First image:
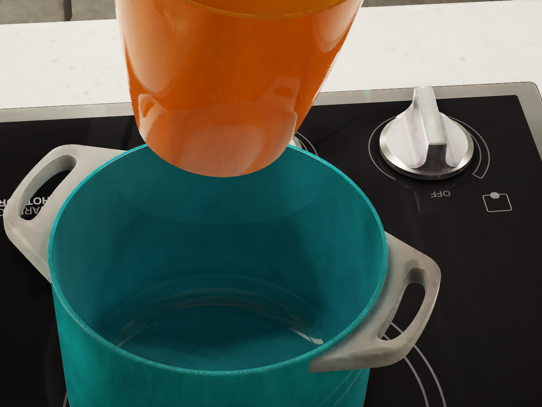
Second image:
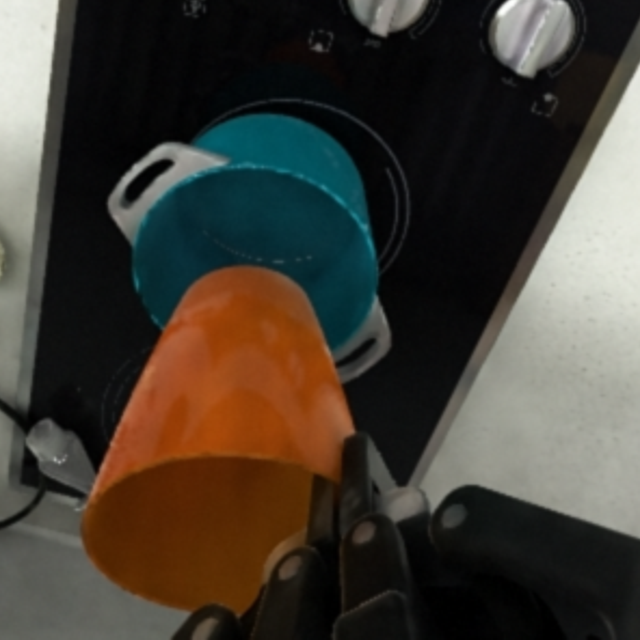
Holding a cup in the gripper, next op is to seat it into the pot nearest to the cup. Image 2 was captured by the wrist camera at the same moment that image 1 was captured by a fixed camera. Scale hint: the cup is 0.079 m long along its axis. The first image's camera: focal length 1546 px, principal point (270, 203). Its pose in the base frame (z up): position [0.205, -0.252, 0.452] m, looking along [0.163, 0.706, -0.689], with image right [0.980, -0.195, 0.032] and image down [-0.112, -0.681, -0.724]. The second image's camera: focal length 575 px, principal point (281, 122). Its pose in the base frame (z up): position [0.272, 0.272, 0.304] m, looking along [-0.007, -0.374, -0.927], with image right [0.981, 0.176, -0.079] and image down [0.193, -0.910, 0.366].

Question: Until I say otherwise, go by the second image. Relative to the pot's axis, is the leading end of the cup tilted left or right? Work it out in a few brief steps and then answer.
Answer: Leading end at (246, 314)
50 mm back along its center line: (237, 439)
If it were straight, that would be at (224, 425)
The difference has a component of 15.6 px right
At about 3.29 px/mm, that's 15.6 / 3.29 = 4.7 mm
Its back end leans asin(4.7 / 50) = 5° that way, so its leading end points left
So: left
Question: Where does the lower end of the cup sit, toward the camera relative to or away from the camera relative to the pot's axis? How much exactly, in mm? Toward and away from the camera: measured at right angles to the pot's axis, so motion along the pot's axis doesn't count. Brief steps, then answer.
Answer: The second image: leading end at (246, 314), pot at (253, 276)
The first image: leading end at (213, 121), pot at (218, 243)
Let g be the gap along the axis, d the offset away from the second image's camera, and s the offset to the right in the second image
s ≈ 0.5 mm
In the second image it looks 14.4 mm out along the axis: 0.6 g + 0.8 d = 14.4
In the first image it looks 39.4 mm out along the axis: 0.71 g - 0.7 d + 0.12 s = 39.4
Solving: g = 42.1 mm, d = -13.5 mm
So: toward, 13.5 mm
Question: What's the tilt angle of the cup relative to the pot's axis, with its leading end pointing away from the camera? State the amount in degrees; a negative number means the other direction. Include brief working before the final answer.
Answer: If it were straight, the cup would be seen about 41° from end-on
It's seen about 47° from end-on
Its back end leans 47 - 41 = 6° away from the camera, so its leading end points toward the camera
So: -6
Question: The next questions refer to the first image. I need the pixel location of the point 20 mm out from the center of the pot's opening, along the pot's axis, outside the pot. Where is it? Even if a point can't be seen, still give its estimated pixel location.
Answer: (218, 200)
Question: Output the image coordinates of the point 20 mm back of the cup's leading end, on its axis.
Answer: (221, 76)
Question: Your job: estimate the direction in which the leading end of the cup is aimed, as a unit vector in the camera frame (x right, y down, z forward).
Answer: [-0.14, 0.66, 0.74]
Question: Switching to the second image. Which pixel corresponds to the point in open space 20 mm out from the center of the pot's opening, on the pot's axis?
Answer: (247, 304)
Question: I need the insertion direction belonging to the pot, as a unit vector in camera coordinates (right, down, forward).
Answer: [0.08, -0.37, 0.93]
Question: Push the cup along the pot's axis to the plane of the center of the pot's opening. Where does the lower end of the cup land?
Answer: (259, 251)
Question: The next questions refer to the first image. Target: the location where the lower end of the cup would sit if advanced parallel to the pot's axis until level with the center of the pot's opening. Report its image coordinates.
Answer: (212, 215)
